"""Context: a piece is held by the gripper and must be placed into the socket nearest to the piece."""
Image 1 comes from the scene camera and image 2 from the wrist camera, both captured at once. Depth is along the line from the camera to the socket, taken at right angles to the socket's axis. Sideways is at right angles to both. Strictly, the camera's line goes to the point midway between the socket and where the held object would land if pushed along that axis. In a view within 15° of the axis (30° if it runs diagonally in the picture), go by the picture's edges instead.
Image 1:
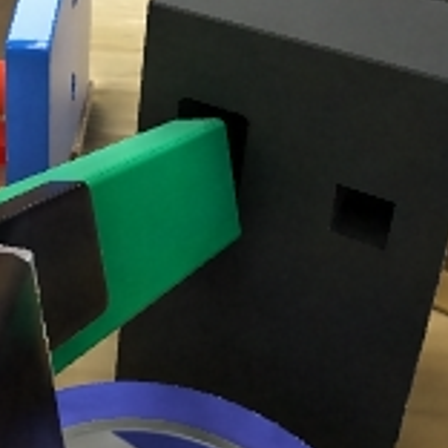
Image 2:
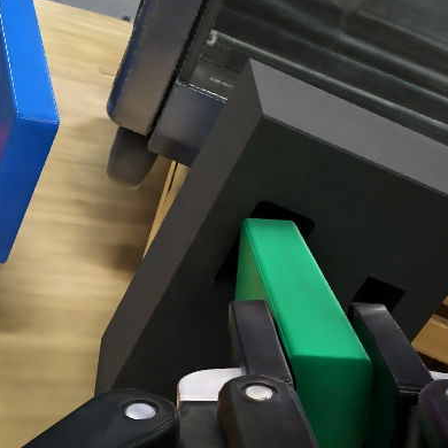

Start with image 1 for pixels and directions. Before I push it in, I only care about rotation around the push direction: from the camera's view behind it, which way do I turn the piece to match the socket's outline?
Clockwise
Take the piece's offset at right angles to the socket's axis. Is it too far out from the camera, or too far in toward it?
Too far out from the camera, 1.3 mm.
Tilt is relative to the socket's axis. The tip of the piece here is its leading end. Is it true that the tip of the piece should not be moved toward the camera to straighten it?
No
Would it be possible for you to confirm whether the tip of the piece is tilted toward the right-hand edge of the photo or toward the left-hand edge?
It is tilted toward the right-hand edge.
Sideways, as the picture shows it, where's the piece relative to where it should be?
Too far right
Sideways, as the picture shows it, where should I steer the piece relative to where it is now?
Further left
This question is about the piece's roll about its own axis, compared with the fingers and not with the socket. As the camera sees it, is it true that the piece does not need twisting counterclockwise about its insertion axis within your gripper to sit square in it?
No
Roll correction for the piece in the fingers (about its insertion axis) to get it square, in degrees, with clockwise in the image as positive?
-2.1°
